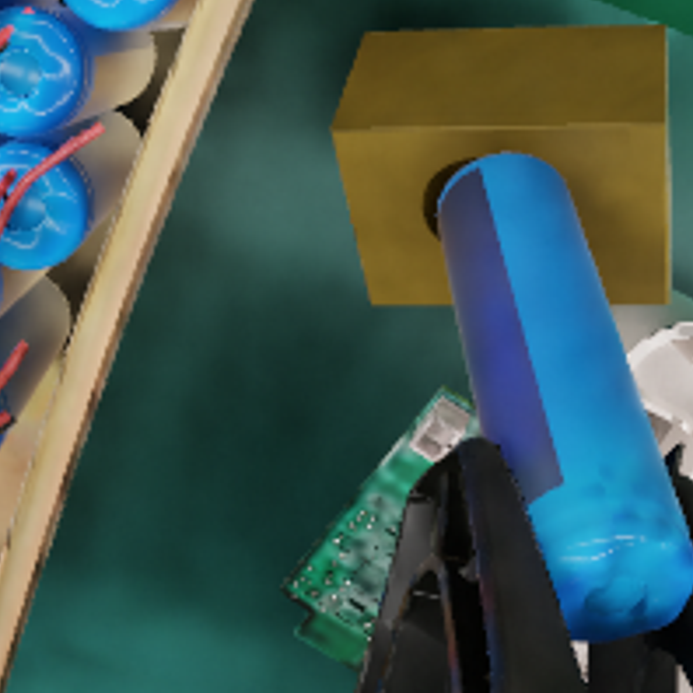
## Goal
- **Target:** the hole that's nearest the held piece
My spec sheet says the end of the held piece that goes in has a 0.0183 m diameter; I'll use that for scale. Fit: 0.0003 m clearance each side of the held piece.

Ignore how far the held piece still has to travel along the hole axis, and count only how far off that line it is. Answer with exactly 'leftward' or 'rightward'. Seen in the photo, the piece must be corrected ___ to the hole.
leftward
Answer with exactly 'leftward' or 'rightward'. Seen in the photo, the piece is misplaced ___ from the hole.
rightward
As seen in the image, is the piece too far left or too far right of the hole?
Too far right
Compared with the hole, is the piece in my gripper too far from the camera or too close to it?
It's too close to the camera.
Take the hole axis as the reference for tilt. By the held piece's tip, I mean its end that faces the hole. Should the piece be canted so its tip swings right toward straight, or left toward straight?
Right
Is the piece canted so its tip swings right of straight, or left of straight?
Left
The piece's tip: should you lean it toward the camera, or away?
toward
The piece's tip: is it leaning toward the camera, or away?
away
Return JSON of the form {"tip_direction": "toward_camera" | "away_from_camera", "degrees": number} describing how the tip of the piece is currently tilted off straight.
{"tip_direction": "away_from_camera", "degrees": 6}
